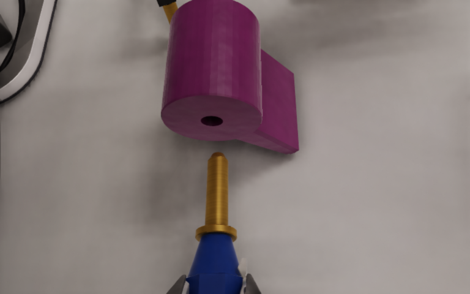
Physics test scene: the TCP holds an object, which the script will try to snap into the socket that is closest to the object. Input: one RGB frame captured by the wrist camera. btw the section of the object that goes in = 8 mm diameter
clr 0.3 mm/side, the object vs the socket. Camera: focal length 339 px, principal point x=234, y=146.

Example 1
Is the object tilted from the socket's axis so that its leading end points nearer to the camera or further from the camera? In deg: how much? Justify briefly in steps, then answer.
If it were straight, the object would be seen about 69° from end-on
It's seen about 58° from end-on
Its tail end leans 69 - 58 = 11° nearer to the camera, so its leading end points further from the camera
=> further, 11°
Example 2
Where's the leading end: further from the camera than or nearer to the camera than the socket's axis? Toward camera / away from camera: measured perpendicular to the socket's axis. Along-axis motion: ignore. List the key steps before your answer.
Leading end at x=218, y=154, socket at x=211, y=121
Gap along the axis ≈ 12.5 mm
Pushed straight in, it lands at x=219, y=125
Its miss has a component of 4.3 px further from the camera
Scale that way ≈ 1.13 px/mm
Offset = 4.3 / 1.13 = 3.8 mm
=> further
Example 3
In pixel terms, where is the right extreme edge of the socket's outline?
x=223, y=121
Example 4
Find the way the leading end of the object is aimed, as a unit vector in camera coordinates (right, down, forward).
[-0.01, -0.83, 0.55]
